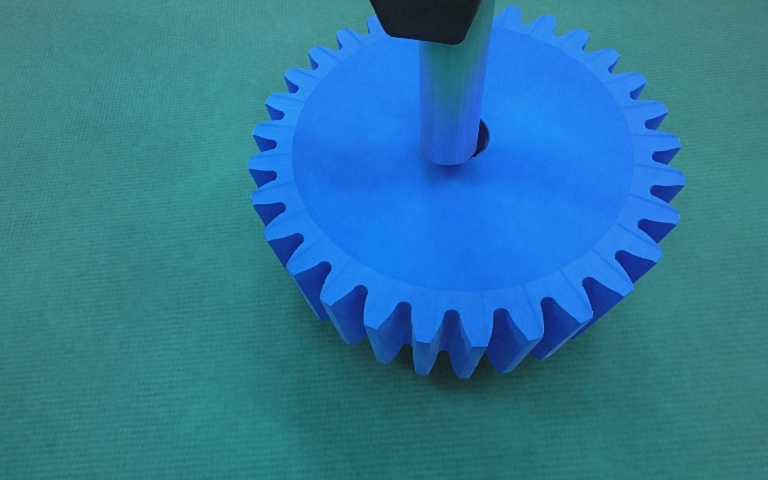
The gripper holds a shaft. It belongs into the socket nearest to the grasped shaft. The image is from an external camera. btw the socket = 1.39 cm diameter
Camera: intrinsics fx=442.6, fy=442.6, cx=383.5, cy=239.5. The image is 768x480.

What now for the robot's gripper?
Tilt the shaft's top 8° toward the camera, pivoting on its leading end. Shift the shaft 1.7 mm right and 7.0 mm away from the camera. Then guide it straight in.
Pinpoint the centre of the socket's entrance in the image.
[456, 134]
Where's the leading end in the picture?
[447, 146]
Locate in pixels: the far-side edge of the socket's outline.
[458, 111]
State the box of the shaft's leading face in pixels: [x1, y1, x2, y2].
[419, 127, 476, 166]
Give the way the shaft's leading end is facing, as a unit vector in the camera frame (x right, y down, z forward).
[0.07, 0.58, 0.81]
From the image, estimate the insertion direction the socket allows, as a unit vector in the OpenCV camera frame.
[0.07, 0.46, 0.89]
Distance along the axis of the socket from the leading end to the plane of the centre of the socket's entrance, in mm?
4.1 mm
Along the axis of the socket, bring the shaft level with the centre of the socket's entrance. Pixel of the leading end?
[446, 158]
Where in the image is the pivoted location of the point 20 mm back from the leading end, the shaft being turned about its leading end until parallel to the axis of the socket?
[454, 72]
